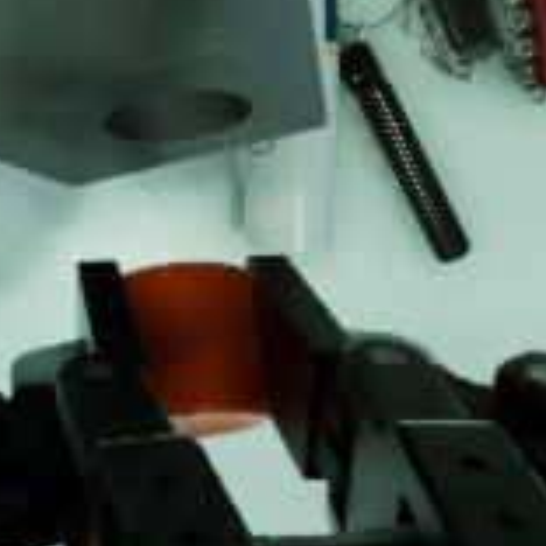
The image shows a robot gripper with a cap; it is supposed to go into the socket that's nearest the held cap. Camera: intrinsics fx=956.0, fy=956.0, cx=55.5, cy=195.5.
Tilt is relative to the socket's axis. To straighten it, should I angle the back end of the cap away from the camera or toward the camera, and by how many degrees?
Away from the camera, 8 degrees
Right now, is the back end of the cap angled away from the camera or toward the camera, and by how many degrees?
Toward the camera, 8 degrees
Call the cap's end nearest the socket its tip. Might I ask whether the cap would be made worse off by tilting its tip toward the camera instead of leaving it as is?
No
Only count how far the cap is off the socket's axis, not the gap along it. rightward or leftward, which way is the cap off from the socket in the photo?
leftward
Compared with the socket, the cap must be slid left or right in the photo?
Right
